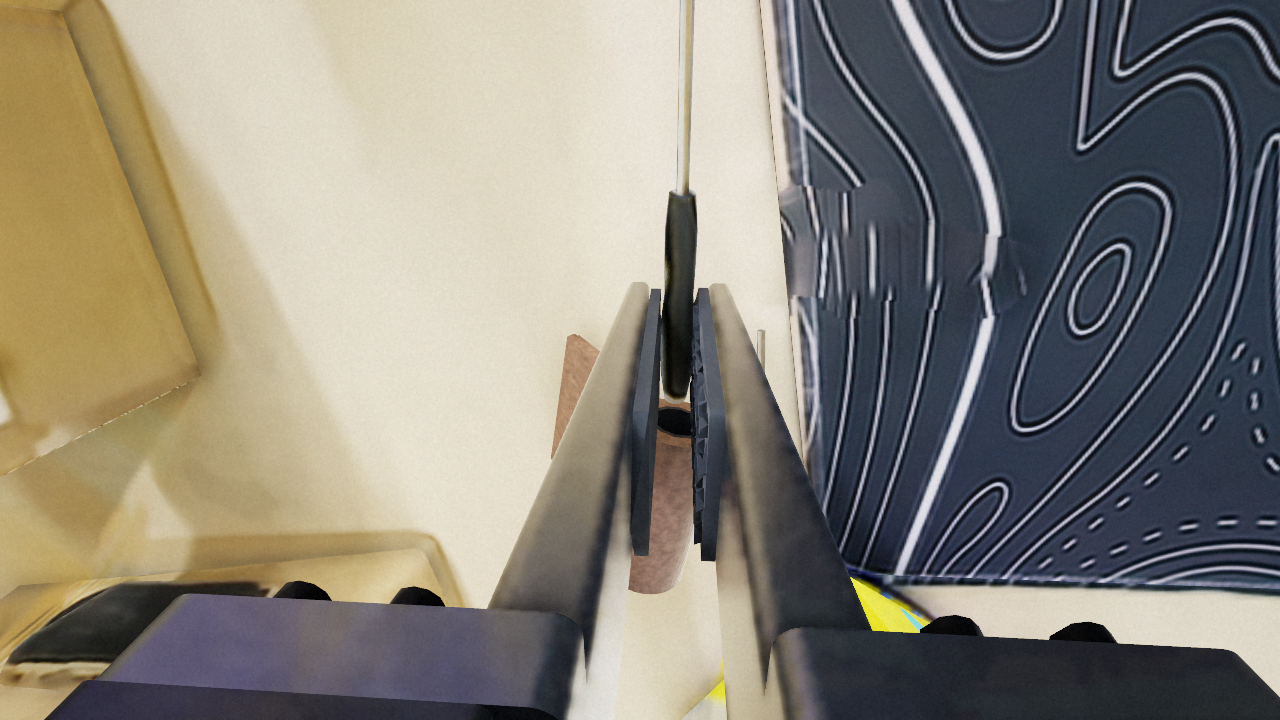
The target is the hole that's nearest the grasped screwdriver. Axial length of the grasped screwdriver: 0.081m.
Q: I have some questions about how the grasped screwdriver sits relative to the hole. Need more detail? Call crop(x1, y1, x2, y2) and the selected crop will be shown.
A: crop(510, 290, 740, 520)
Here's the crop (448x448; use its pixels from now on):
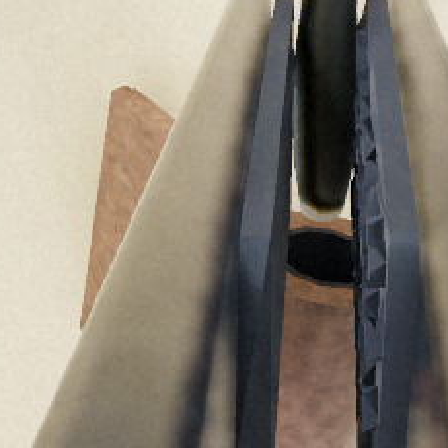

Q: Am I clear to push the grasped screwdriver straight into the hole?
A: No. Swing the grasped screwdriver's rear end 8.4° to the right and 13.8° away from the viewer, pivoting on its leading end. Move the grasped screwdriver 2 mm to the right. Then push it straight in.

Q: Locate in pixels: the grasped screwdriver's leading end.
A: [321, 207]

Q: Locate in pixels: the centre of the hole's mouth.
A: [327, 256]

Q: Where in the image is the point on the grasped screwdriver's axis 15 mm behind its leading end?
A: [325, 101]

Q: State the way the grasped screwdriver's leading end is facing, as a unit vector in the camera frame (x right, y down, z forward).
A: [0.01, 0.79, 0.61]

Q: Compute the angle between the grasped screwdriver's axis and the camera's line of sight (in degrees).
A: 48.9

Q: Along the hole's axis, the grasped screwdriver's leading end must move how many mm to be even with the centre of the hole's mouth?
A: 6 mm

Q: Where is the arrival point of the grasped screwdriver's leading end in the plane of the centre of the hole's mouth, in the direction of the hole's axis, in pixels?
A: [310, 252]

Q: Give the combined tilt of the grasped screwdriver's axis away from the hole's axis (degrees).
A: 16.1
